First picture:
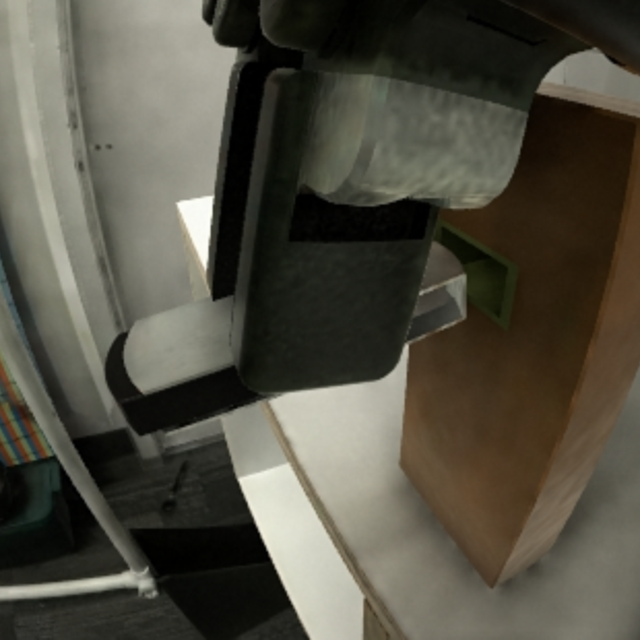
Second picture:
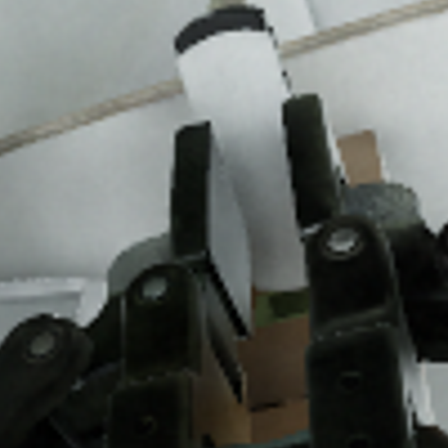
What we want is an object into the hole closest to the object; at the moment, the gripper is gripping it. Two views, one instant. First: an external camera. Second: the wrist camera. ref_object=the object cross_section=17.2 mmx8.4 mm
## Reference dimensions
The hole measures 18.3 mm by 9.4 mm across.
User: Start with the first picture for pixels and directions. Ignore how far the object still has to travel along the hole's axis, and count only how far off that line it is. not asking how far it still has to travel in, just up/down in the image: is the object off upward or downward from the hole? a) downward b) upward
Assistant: b
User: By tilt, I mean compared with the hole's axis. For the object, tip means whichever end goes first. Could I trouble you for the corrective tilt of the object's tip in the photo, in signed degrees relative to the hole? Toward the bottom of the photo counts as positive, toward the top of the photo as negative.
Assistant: +6°
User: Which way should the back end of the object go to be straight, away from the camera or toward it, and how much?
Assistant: Toward the camera, 4 degrees.
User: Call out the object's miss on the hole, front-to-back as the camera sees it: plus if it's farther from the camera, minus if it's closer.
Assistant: -1 mm
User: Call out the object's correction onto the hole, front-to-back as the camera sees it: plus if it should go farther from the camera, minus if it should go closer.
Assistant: +1 mm
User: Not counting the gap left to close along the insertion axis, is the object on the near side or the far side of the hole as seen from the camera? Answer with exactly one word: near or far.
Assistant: near
